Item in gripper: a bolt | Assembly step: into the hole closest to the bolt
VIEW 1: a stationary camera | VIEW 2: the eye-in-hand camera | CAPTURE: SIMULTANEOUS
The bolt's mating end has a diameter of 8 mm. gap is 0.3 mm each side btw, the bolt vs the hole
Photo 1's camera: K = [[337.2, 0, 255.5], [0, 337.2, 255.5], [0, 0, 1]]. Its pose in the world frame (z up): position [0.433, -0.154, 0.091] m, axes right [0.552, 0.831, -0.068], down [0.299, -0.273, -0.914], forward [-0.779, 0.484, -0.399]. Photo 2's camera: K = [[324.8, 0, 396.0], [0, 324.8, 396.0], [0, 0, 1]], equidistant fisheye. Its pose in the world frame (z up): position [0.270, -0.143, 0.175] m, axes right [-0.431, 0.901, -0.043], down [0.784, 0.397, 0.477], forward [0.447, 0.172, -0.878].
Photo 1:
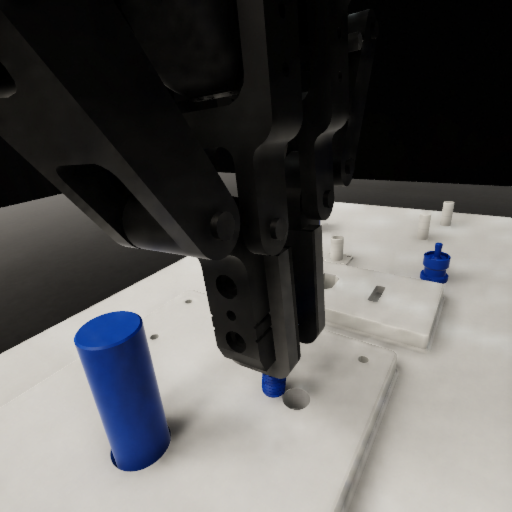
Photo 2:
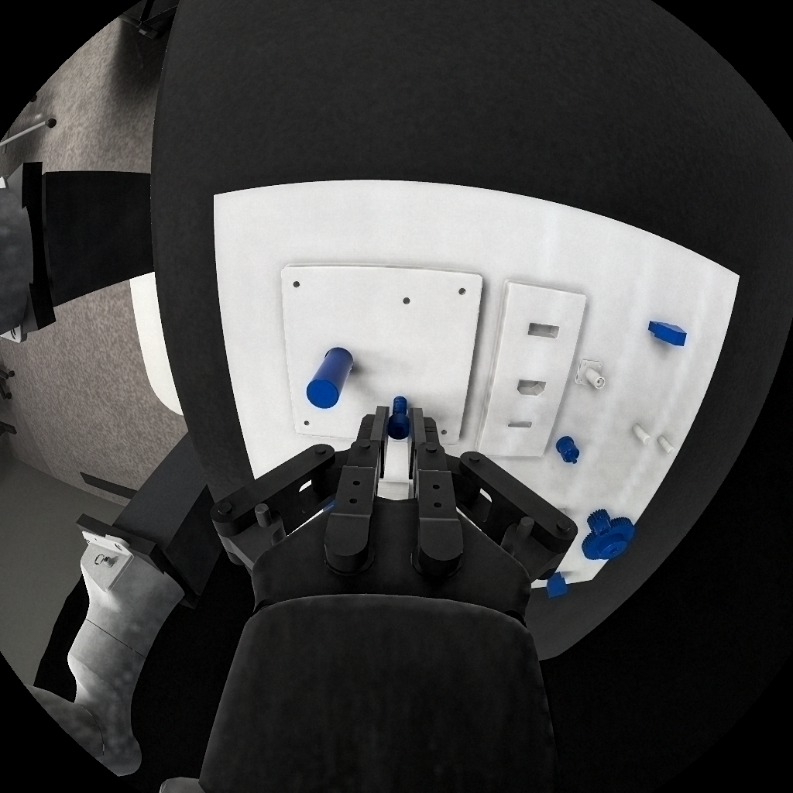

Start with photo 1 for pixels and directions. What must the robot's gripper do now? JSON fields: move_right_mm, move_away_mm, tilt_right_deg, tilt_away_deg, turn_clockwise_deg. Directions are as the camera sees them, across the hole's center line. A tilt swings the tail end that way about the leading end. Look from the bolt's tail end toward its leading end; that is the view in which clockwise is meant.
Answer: {"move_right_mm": 7.5, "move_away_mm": -3.9, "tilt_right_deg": -5, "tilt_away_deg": 3, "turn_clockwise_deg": 0}

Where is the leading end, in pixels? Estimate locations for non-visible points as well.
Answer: x=273, y=388

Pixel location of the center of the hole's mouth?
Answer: x=296, y=398

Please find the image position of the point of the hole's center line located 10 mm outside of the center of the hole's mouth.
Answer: x=295, y=374

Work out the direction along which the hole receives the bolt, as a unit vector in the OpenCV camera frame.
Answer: [0.07, 0.91, 0.40]

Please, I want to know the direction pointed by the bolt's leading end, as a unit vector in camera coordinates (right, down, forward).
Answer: [-0.02, 0.89, 0.45]

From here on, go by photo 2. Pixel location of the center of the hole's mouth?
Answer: x=400, y=412

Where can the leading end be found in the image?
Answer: x=400, y=401

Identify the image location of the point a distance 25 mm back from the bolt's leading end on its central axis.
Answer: x=398, y=427

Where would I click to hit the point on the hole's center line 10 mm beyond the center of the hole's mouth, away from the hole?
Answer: x=399, y=421

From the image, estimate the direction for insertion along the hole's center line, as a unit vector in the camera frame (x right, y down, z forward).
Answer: [0.04, -0.48, 0.88]

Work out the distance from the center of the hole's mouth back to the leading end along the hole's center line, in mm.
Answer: 1 mm

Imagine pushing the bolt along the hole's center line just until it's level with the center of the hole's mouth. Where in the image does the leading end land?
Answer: x=400, y=400

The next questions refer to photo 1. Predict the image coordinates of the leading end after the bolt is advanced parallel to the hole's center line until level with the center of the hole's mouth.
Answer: x=273, y=389

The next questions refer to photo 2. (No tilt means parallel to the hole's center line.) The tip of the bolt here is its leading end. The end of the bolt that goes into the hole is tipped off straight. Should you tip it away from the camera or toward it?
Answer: away

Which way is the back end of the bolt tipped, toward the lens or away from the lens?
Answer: Away from the lens
